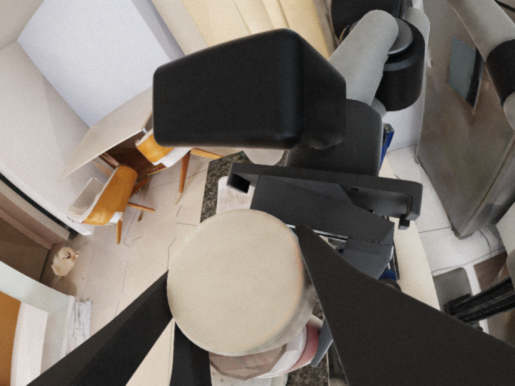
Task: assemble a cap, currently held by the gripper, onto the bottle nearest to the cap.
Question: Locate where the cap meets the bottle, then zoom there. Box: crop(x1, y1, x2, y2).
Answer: crop(170, 146, 410, 386)
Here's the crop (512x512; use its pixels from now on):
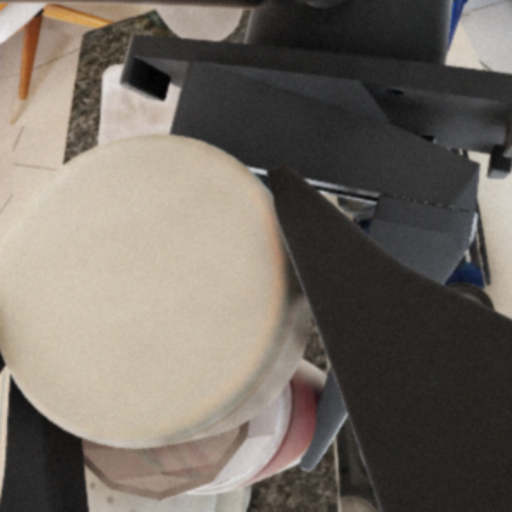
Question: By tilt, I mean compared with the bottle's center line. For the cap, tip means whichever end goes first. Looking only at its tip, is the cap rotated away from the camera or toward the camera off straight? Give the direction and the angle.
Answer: Away from the camera, 5°
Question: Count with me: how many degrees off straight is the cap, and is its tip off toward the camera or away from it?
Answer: 5 degrees, away from the camera.
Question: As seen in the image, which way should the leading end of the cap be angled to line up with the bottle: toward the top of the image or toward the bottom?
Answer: bottom
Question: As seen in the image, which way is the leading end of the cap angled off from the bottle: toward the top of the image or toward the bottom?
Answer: top
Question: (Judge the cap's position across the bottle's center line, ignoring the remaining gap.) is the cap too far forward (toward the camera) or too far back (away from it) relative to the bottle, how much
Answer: too far forward, 2.5 mm
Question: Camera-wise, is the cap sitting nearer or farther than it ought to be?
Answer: nearer
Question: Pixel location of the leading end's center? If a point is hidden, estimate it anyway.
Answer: (182, 311)
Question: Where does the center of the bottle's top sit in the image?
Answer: (148, 397)
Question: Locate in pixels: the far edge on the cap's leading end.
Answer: (77, 277)
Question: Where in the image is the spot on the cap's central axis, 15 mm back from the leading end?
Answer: (145, 292)
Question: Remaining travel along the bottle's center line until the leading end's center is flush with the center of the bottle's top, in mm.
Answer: 4.3 mm
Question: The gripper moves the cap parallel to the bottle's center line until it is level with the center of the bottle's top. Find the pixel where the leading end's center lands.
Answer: (192, 317)
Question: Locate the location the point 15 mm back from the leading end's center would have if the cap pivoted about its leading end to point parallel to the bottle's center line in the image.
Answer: (138, 286)
